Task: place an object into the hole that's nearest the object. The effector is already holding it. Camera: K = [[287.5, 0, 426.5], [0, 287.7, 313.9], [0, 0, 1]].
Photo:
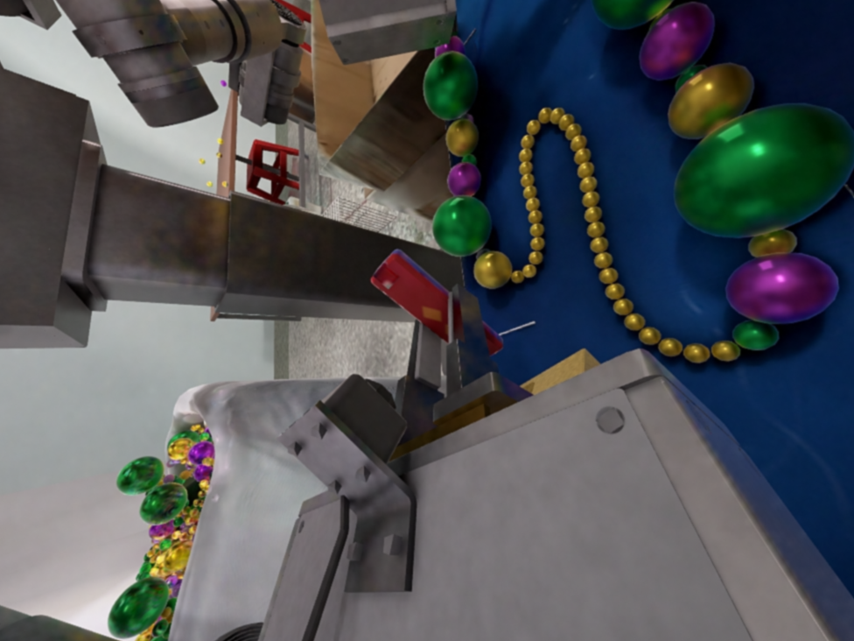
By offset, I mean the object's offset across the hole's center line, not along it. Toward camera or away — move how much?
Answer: 8.2 mm toward the camera.

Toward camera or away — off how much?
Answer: 8.2 mm away from the camera.

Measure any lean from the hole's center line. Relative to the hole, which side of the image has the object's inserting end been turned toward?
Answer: Right

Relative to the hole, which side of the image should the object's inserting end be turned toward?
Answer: Left

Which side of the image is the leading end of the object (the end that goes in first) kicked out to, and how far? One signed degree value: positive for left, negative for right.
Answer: -6.0°

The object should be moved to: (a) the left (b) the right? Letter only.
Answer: a

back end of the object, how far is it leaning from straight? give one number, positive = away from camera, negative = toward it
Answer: -19.6°

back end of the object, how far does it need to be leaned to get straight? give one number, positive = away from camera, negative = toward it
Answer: +19.6°

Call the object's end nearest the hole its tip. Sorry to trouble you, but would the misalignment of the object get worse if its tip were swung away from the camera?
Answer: Yes
